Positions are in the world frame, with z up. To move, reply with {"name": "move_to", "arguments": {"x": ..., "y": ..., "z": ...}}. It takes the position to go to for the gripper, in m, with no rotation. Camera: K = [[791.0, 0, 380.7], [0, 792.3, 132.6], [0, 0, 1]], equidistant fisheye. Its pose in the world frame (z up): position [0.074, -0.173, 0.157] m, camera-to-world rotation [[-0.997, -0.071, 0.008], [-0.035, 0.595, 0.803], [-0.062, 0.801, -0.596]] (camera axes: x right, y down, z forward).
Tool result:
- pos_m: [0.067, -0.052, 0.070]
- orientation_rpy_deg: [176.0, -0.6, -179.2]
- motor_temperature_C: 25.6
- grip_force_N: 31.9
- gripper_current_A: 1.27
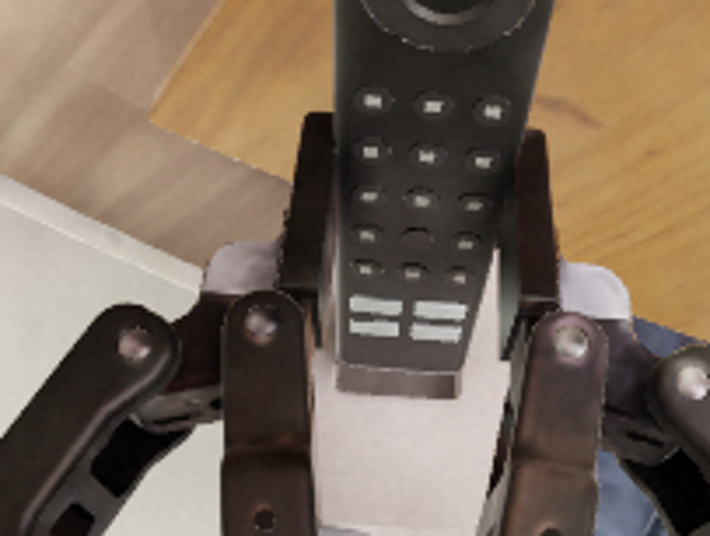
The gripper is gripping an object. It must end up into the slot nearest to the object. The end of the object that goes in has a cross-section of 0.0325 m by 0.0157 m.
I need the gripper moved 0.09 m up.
{"name": "move_to", "arguments": {"x": 0.067, "y": -0.052, "z": 0.160}}
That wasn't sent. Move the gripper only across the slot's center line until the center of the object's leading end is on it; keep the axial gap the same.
{"name": "move_to", "arguments": {"x": 0.067, "y": -0.052, "z": 0.074}}
